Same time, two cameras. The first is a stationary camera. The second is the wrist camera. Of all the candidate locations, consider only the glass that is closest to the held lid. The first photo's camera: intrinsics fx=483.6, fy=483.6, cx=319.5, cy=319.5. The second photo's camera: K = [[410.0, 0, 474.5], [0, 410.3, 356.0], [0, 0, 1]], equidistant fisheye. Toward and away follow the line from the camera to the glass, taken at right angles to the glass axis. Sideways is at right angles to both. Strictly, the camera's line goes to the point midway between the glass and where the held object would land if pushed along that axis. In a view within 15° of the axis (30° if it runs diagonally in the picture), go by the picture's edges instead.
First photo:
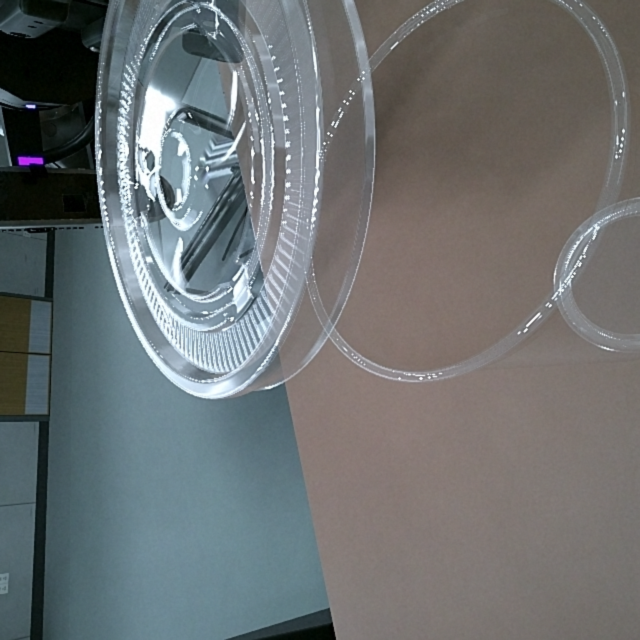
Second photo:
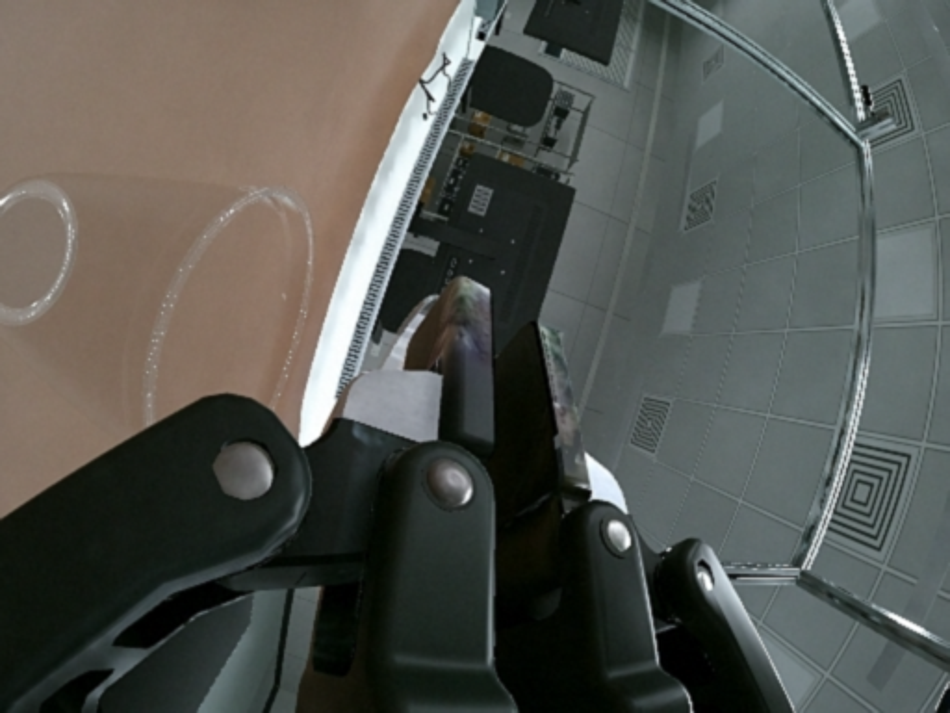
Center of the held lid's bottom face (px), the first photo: (215, 174)
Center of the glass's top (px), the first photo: (411, 186)
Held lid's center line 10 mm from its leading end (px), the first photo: (173, 171)
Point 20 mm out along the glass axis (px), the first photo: (351, 161)
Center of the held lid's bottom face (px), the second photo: (363, 458)
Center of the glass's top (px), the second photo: (251, 346)
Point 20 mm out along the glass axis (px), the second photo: (308, 367)
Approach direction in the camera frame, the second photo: [-0.95, -0.31, -0.11]
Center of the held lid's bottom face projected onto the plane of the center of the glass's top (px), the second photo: (229, 408)
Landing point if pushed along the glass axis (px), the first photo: (358, 220)
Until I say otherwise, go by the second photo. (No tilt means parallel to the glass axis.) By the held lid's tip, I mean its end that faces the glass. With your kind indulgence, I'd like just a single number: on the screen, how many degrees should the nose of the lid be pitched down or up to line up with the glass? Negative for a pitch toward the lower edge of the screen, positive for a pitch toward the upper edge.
-2.1°
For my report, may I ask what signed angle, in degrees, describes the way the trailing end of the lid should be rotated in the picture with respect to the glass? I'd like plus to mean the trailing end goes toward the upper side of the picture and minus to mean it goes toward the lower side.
+2.1°
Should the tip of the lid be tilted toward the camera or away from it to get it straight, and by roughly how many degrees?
Away from the camera, 14.3°
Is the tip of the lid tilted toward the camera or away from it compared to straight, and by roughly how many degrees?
Toward the camera, 14.3°
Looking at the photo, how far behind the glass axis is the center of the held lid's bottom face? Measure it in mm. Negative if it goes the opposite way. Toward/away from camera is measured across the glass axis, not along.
-1
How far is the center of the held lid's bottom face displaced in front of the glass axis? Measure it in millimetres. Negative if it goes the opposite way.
1
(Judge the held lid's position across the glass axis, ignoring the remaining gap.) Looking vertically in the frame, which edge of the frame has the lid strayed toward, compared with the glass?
The bottom edge
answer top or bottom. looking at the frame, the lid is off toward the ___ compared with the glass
bottom
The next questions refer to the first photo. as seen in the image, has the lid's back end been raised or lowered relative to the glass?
it's been lowered.
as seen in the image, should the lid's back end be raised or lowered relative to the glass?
it should be raised.
